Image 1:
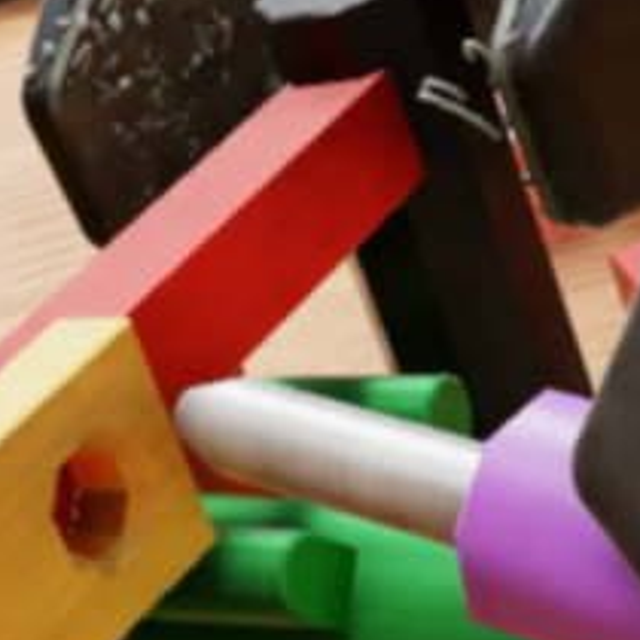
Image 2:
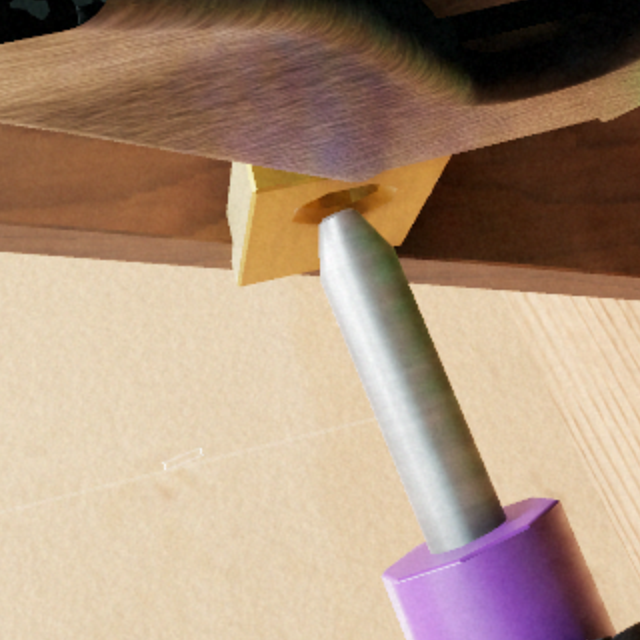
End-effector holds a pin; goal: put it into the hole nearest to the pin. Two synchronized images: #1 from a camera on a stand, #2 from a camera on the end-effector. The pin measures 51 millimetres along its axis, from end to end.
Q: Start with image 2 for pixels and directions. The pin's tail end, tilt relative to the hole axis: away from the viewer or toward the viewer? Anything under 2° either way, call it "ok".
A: Away

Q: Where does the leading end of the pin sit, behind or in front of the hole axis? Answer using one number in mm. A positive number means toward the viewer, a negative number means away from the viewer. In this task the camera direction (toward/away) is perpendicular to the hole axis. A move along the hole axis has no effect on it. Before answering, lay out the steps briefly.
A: Image 2: leading end at (336, 214), hole at (344, 204)
Image 1: leading end at (187, 411), hole at (103, 502)
Let g be the gap along the axis, d the offset away from image 2's camera, and s the offset to the right in image 2
s ≈ -0.8 mm
In image 2 it looks 0.6 mm out along the axis: 0.96 g + 0.28 d = 0.6
In image 1 it looks -5.5 mm across the axis (down is positive): 0.71 d + 0.7 s = -5.5
Solving: g = 2.7 mm, d = -7.0 mm
Answer: 7.0

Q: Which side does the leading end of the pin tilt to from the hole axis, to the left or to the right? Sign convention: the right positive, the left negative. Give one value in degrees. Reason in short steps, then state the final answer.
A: Leading end at (336, 214)
30 mm back along its center line: (496, 603)
If it were straight, that would be at (444, 634)
The difference has a component of 59.5 px to the right
At about 14.55 px/mm, that's 59.5 / 14.55 = 4.1 mm
Its tail end leans asin(4.1 / 30) = 8° that way, so its leading end points to the left
Answer: -8

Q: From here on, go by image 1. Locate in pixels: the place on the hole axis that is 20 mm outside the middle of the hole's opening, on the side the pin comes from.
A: (382, 510)

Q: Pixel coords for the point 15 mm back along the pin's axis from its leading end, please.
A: (384, 470)

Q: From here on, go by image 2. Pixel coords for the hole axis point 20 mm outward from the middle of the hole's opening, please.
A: (408, 450)

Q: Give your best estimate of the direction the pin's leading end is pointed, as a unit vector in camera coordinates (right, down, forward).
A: [-0.39, -0.90, 0.18]

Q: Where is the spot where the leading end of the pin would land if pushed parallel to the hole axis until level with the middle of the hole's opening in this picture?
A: (328, 181)

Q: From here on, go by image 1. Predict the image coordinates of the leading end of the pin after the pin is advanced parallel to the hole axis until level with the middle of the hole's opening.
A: (153, 411)

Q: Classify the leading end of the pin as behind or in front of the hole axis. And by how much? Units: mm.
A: 4.5 mm behind

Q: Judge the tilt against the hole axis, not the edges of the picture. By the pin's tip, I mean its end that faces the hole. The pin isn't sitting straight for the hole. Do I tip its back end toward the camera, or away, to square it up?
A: Away

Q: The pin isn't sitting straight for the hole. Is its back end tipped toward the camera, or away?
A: Toward
